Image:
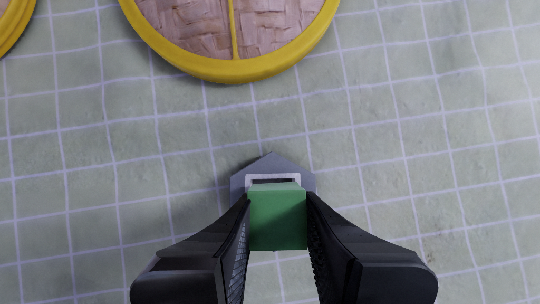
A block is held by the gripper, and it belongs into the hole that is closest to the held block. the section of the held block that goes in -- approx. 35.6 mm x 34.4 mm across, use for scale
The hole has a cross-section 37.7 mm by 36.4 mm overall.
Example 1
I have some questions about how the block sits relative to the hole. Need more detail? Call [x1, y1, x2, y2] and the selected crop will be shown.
[220, 160, 320, 260]
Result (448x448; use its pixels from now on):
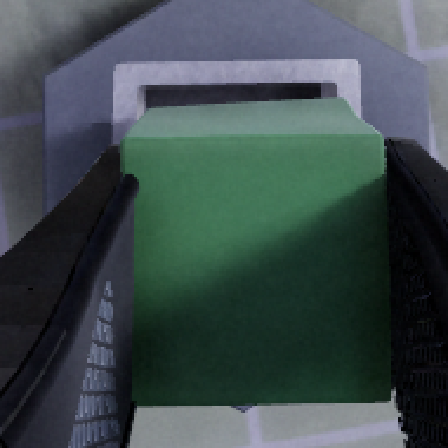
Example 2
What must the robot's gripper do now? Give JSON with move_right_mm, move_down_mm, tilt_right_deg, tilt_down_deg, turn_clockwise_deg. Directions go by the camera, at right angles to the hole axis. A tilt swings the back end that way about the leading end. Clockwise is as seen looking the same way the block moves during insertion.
{"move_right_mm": -1.7, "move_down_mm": -1.4, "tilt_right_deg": 2, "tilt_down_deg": 0, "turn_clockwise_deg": 2}
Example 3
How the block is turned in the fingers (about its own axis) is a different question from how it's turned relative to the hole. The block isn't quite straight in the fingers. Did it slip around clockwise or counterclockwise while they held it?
It slipped around counterclockwise, 2 degrees.
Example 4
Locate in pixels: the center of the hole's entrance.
(238, 183)
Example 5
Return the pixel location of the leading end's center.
(250, 201)
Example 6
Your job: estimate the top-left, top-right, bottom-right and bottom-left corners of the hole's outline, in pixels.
(132, 85), (339, 80), (344, 282), (135, 289)
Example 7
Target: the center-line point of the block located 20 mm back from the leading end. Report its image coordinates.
(253, 235)
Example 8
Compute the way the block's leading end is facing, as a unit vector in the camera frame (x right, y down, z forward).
[0.01, 0.05, 1.00]
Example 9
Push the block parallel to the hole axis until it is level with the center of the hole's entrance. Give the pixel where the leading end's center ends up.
(248, 191)
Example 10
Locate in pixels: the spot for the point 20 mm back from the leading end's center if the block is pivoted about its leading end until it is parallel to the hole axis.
(258, 236)
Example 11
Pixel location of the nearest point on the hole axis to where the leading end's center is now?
(240, 192)
